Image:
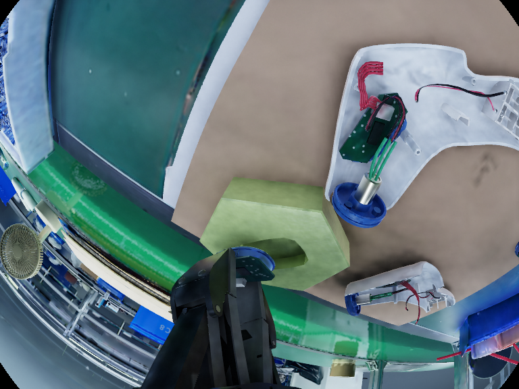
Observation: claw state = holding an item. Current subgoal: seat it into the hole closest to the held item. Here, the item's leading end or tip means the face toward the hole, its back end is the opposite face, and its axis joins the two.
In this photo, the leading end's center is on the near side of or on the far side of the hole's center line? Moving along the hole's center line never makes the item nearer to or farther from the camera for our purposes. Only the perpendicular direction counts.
far side

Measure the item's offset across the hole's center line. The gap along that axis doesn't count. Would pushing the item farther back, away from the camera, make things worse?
Yes
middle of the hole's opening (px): [270, 256]
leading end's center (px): [243, 259]
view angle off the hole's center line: 57.1 degrees
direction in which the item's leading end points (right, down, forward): [0.25, -0.61, 0.75]
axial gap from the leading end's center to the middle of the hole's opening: 4.8 mm
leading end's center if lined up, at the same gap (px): [269, 261]
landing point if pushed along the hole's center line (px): [245, 254]
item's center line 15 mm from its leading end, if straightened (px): [237, 276]
